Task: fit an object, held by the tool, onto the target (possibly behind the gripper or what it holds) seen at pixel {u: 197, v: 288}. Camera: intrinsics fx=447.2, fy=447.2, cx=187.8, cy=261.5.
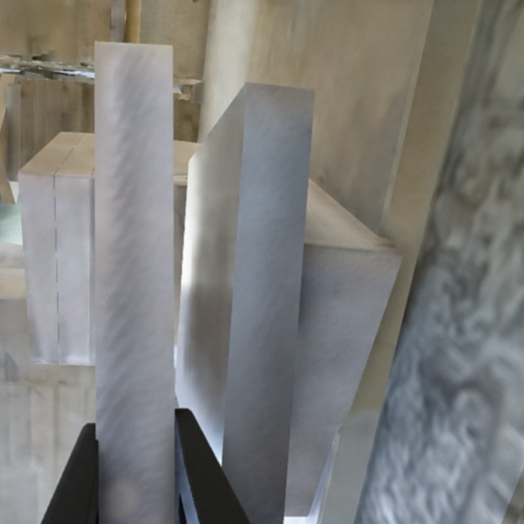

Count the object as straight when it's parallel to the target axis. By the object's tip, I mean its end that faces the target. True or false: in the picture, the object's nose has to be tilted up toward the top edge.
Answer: False

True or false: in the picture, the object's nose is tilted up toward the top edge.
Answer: True

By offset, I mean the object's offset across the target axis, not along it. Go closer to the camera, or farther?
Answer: Farther.

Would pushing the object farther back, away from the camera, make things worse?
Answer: No
